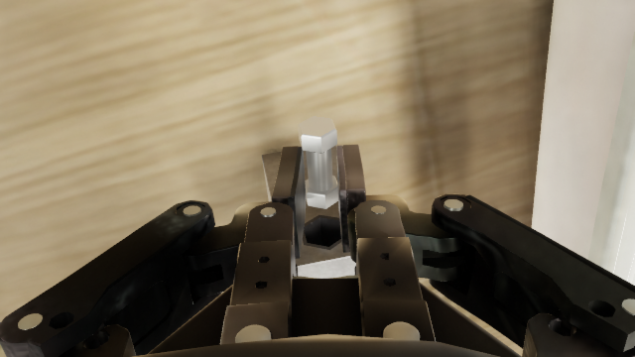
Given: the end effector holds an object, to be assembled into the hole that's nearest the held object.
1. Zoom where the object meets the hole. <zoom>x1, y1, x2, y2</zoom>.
<zoom>220, 110, 420, 310</zoom>
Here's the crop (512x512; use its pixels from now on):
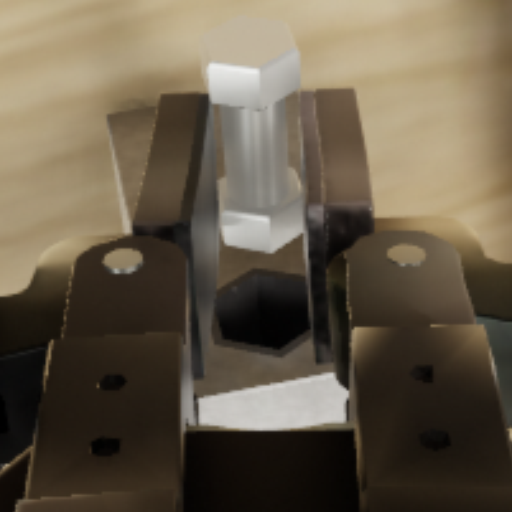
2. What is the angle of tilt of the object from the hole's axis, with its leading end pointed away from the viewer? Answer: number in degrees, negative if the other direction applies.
1
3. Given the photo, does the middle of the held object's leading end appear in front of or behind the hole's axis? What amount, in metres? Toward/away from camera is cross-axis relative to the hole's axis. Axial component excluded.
Behind, 0.0067 m
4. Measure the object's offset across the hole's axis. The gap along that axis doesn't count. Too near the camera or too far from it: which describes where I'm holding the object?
Too far from it.
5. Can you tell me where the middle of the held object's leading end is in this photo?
(261, 224)
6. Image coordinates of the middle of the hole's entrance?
(267, 310)
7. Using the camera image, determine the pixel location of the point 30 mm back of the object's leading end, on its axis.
(248, 48)
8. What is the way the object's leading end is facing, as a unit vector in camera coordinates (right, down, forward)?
[0.06, 0.77, 0.63]
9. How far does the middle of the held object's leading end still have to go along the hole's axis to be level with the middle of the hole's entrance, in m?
0.0102 m
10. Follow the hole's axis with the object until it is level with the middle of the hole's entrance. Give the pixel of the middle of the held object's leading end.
(265, 278)
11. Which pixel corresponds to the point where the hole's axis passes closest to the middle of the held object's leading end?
(262, 256)
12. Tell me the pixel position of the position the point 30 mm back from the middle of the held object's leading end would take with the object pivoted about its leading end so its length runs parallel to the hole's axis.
(247, 46)
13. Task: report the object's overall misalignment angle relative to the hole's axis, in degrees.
1°
